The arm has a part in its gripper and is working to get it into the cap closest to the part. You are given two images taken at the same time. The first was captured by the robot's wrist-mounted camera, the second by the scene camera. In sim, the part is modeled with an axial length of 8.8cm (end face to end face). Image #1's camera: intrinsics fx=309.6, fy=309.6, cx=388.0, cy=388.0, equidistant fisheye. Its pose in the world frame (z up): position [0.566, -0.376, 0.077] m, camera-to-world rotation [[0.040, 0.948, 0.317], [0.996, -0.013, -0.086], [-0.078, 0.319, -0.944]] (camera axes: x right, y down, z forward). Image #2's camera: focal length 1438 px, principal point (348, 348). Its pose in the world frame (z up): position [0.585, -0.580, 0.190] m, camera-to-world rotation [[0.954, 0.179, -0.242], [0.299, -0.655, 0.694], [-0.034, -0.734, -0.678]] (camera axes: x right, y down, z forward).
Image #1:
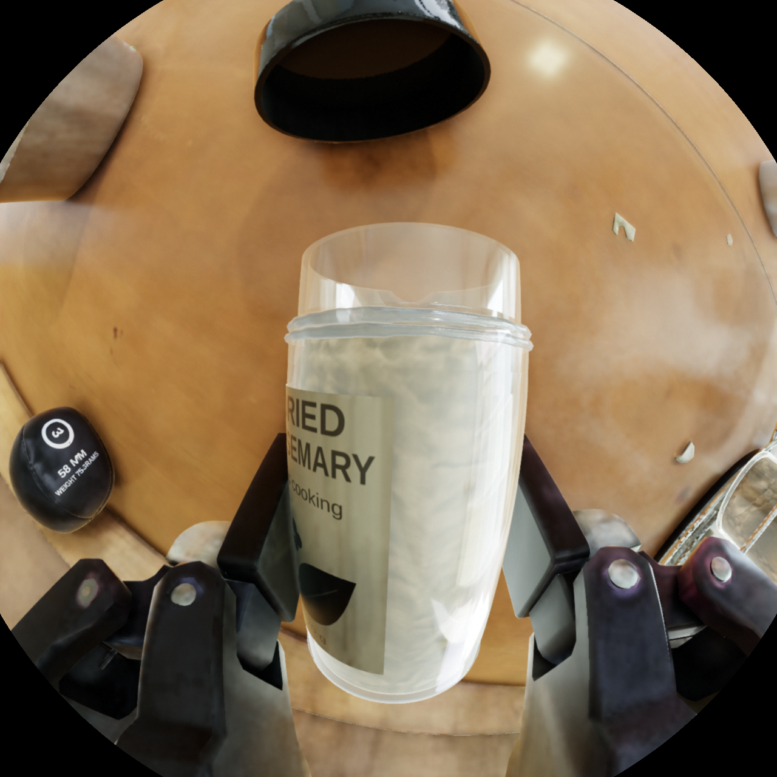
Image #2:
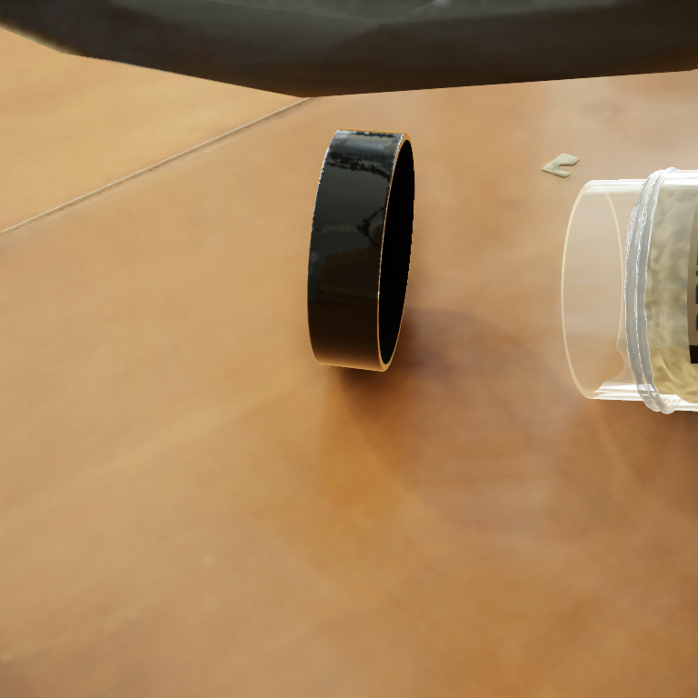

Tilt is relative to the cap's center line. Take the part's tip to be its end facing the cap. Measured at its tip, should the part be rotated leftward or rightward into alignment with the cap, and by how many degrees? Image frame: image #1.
Leftward, 10°
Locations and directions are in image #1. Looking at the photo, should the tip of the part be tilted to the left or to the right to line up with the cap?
To the left.
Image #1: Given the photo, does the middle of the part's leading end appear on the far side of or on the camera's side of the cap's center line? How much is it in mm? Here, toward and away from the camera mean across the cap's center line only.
Far side, 5 mm
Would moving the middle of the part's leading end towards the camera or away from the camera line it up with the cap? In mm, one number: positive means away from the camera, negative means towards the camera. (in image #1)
-5
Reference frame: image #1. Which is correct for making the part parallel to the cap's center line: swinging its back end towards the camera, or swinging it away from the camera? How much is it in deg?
Away, 15°
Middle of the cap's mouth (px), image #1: (374, 93)
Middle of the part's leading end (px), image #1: (410, 268)
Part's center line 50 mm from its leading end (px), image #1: (401, 524)
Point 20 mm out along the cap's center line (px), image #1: (392, 179)
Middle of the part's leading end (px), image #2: (594, 289)
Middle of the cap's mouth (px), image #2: (397, 252)
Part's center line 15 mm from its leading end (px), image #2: (676, 290)
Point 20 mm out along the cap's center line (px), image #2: (505, 263)
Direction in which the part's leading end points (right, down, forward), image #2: [-0.90, -0.03, 0.44]
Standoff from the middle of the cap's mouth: 36 mm
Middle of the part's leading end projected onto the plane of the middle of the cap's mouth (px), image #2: (397, 270)
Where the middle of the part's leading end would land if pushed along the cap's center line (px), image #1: (380, 104)
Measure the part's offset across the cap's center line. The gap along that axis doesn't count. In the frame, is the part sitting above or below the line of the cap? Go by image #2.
Below
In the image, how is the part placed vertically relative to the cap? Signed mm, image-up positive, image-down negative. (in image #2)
-3 mm
